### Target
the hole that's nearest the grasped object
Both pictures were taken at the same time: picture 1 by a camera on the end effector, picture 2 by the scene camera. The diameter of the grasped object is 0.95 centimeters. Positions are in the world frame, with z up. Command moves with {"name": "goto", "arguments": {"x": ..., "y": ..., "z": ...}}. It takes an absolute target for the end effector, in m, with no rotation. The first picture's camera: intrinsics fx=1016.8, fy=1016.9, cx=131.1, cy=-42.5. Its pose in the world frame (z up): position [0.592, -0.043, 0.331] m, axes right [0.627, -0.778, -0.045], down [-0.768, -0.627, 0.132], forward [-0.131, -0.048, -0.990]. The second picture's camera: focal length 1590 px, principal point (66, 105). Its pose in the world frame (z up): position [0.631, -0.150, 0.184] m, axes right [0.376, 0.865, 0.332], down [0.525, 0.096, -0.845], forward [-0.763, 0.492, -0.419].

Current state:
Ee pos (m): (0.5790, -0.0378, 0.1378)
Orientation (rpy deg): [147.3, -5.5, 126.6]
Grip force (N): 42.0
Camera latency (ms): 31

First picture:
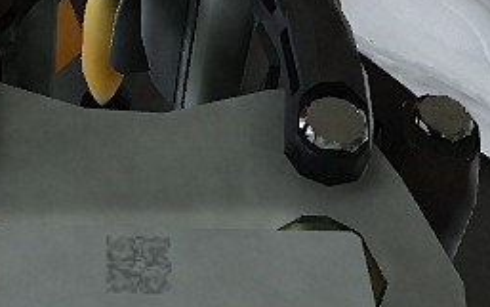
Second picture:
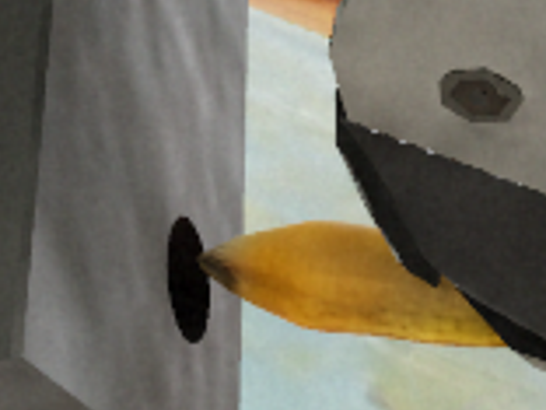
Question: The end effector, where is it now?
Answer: (0.5790, -0.0378, 0.1378)

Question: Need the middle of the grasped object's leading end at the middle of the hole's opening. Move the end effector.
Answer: {"name": "goto", "arguments": {"x": 0.5797, "y": -0.0382, "z": 0.1361}}

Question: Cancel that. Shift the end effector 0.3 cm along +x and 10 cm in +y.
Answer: {"name": "goto", "arguments": {"x": 0.5820, "y": 0.0622, "z": 0.1378}}
